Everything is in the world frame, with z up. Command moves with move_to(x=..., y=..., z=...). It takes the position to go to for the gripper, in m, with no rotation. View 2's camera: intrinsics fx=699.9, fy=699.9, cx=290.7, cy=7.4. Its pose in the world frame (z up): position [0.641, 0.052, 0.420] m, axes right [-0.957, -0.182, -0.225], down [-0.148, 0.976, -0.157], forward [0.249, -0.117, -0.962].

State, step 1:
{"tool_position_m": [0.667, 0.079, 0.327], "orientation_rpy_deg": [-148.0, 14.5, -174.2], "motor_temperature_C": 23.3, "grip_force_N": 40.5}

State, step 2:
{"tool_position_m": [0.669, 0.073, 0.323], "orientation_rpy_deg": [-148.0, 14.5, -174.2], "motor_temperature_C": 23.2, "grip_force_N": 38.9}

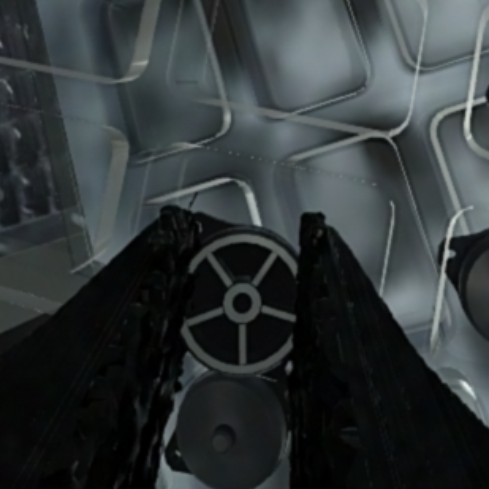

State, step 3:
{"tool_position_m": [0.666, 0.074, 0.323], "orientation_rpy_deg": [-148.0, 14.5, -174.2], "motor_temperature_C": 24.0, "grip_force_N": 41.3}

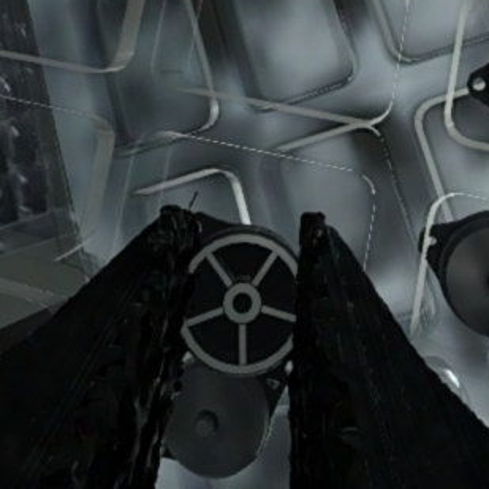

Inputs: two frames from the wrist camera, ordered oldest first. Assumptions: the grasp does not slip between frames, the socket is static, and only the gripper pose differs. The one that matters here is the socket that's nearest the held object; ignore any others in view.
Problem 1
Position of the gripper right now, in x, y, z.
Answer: [0.666, 0.074, 0.323]

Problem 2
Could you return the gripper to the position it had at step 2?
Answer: move_to(x=0.669, y=0.073, z=0.323)

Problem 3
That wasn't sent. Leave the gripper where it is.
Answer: move_to(x=0.666, y=0.074, z=0.323)
